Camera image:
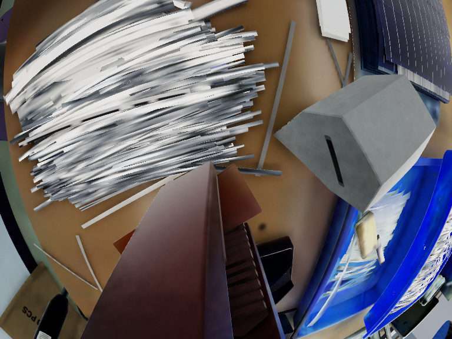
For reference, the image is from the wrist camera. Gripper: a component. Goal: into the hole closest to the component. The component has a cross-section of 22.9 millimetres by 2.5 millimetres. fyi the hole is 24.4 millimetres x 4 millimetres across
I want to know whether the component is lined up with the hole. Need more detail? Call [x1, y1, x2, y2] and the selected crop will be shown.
[160, 40, 380, 260]
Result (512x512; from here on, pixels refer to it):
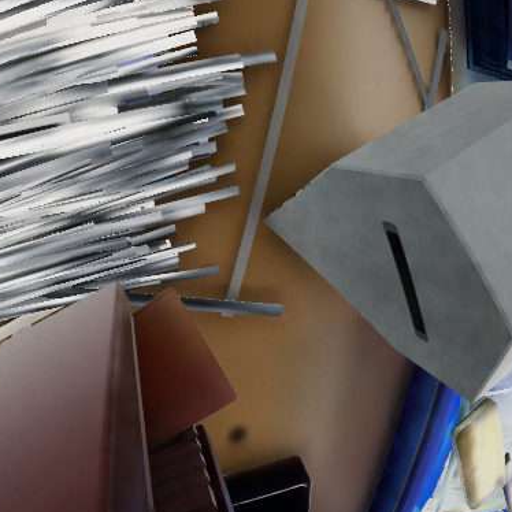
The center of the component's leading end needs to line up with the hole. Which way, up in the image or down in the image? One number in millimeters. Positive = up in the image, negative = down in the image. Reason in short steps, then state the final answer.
Leading end at [207, 343], hole at [407, 284]
Gap along the axis ≈ 40.8 mm
Pushed straight in, it lands at [393, 225]
Its miss has a component of 57.0 px up in the image
Scale that way ≈ 5.21 px/mm
Offset = 57.0 / 5.21 = 10.9 mm
Answer: -10.9
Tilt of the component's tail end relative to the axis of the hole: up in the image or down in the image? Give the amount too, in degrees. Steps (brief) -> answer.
Leading end at [207, 343]
10 mm back along its center line: [156, 374]
If it were straight, that would be at [156, 374]
The difference has a component of 0.5 px down in the image
At about 5.91 px/mm, that's 0.5 / 5.91 = 0.1 mm
Its tail end leans asin(0.1 / 10) = 1° that way, so its leading end points up in the image
Answer: 1° down
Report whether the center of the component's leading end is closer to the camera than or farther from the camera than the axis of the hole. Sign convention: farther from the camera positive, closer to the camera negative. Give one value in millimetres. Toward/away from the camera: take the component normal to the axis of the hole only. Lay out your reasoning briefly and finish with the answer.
Leading end at [207, 343], hole at [407, 284]
Gap along the axis ≈ 40.8 mm
Pushed straight in, it lands at [393, 225]
Its miss has a component of 20.4 px closer to the camera
Scale that way ≈ 2.33 px/mm
Offset = 20.4 / 2.33 = 8.8 mm
Answer: -8.8
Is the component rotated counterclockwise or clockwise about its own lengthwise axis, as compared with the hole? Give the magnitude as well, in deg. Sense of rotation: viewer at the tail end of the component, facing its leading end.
10° counterclockwise
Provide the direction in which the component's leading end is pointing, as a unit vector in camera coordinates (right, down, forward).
[0.85, -0.52, -0.01]
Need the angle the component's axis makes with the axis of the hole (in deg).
0
